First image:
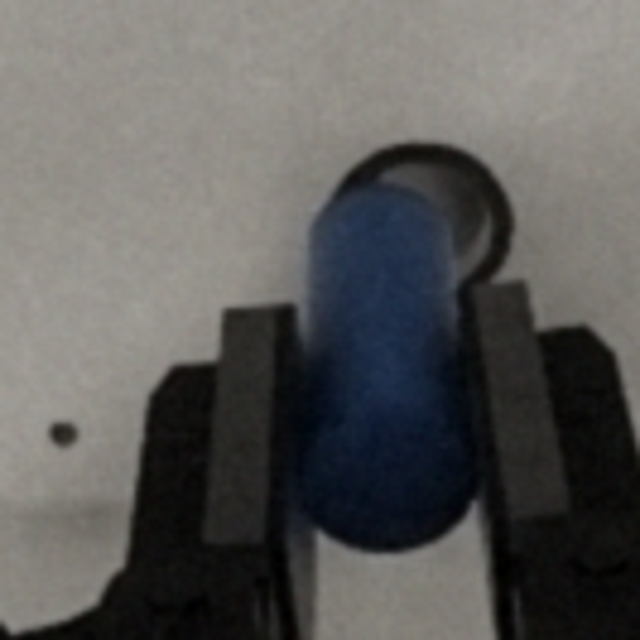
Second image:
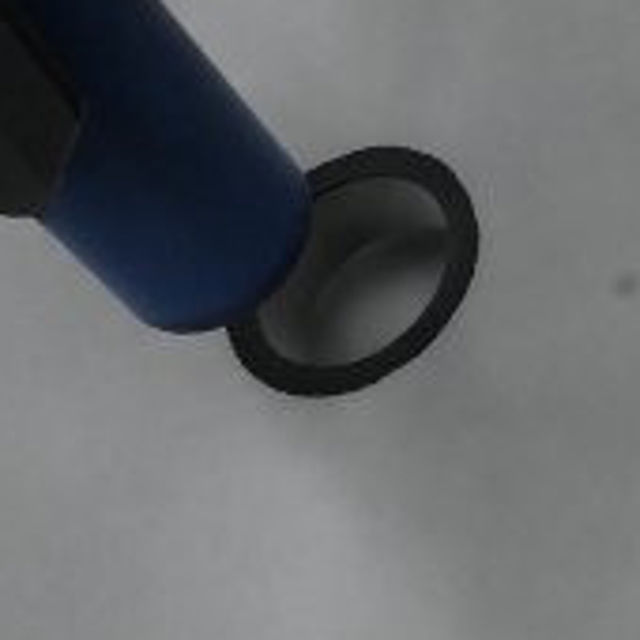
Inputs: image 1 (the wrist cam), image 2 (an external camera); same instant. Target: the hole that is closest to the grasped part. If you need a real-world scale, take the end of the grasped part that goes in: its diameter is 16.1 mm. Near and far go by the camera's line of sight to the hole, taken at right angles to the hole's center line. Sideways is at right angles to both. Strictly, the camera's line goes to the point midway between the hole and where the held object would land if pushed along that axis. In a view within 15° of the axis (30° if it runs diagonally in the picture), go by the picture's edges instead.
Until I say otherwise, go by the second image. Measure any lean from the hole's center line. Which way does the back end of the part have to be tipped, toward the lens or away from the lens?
Away from the lens

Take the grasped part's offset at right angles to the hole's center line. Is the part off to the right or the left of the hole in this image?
The left
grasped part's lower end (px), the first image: x=379, y=247
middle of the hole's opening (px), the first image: x=419, y=229
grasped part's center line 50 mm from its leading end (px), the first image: x=390, y=481
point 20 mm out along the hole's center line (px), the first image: x=424, y=294
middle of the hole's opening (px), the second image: x=349, y=268
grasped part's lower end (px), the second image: x=214, y=239
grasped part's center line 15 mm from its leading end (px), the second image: x=113, y=127
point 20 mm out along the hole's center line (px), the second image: x=214, y=129
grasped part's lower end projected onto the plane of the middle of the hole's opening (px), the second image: x=298, y=319
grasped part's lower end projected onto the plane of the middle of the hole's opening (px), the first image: x=378, y=209
